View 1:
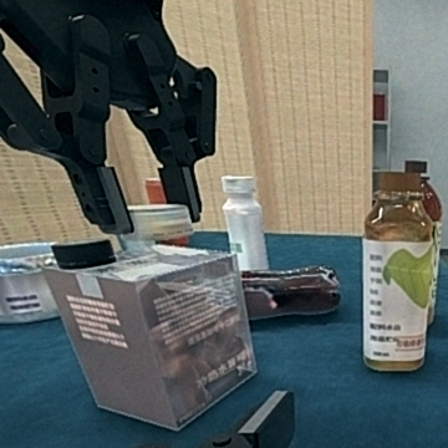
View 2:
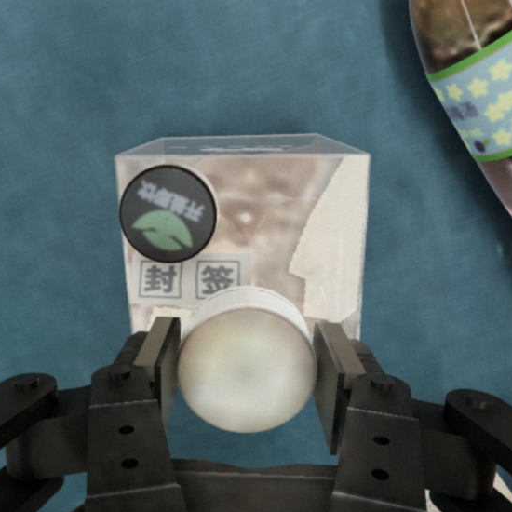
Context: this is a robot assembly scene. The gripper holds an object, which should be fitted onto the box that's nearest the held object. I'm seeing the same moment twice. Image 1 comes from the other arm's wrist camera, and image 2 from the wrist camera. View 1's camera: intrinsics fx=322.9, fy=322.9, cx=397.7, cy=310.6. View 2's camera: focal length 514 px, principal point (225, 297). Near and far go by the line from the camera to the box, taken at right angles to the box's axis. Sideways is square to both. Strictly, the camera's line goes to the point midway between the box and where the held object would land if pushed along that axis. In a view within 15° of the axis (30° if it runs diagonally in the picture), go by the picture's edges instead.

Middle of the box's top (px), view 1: (148, 259)
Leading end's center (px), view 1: (159, 235)
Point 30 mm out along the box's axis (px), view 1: (137, 216)
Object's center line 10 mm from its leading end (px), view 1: (155, 220)
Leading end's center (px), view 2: (245, 346)
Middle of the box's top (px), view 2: (244, 278)
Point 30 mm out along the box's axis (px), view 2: (246, 311)
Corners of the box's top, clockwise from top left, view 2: (112, 155), (373, 147), (357, 383), (136, 387)
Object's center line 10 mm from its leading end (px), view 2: (245, 360)
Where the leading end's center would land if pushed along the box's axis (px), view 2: (244, 323)
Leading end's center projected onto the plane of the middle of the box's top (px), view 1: (166, 261)
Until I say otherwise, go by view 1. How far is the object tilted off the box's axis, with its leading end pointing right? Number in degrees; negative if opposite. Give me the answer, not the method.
1.0
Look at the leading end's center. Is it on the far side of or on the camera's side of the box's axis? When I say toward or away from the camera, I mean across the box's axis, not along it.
Camera's side
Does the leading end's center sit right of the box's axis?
Yes
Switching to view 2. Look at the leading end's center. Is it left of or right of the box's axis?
Left
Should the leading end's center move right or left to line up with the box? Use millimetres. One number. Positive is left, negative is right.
-1.1
